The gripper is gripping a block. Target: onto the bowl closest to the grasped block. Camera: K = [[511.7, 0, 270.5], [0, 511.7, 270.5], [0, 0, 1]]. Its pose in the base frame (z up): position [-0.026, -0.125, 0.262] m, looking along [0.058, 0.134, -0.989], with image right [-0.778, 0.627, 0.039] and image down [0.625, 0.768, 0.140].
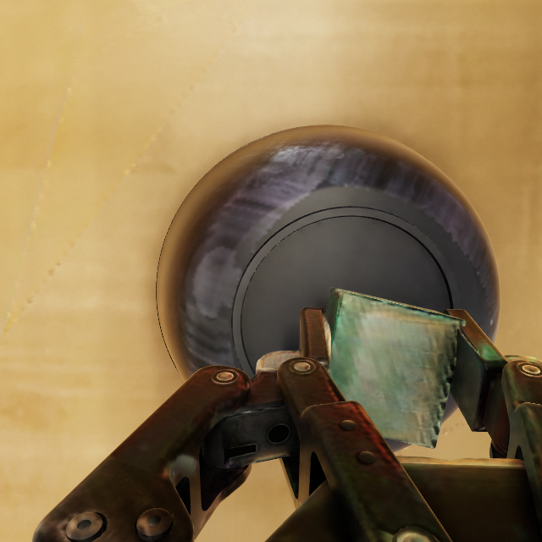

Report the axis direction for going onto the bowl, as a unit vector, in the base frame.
[0.00, 0.00, -1.00]

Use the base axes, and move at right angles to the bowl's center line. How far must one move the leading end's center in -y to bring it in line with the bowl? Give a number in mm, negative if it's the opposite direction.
7

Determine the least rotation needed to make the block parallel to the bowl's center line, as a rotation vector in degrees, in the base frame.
[-6, 1, 0]

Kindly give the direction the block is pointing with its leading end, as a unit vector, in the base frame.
[0.01, 0.11, -0.99]

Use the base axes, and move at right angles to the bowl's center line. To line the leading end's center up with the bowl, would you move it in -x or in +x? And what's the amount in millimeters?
+x, 1 mm

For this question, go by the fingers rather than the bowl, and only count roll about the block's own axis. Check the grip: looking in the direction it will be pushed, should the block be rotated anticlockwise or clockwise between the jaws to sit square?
It should be rotated anticlockwise between the jaws.

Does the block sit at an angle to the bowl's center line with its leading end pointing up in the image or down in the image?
down

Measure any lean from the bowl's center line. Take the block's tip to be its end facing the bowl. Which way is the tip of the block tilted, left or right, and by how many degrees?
Right, 3.4 degrees

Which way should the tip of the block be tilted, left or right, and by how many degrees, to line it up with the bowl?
Left, 3.4 degrees

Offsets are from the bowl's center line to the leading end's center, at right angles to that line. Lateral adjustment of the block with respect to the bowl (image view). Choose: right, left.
Left

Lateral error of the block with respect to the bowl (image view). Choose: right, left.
Right

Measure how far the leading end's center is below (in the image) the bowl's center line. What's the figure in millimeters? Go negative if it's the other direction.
5

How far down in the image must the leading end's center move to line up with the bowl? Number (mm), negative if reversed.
-5

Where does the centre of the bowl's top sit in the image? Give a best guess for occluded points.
[344, 322]

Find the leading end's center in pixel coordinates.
[370, 353]

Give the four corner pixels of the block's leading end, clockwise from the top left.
[330, 286], [436, 309], [410, 420], [305, 396]

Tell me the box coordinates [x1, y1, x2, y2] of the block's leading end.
[305, 286, 436, 420]

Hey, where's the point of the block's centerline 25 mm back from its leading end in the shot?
[385, 371]

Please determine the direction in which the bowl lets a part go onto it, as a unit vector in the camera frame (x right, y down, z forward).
[-0.04, -0.14, 0.99]

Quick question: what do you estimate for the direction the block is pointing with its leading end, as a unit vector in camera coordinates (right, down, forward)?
[0.02, -0.05, 1.00]

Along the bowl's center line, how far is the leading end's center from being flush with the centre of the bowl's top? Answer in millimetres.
25 mm

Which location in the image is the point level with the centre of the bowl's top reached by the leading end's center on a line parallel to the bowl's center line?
[355, 334]
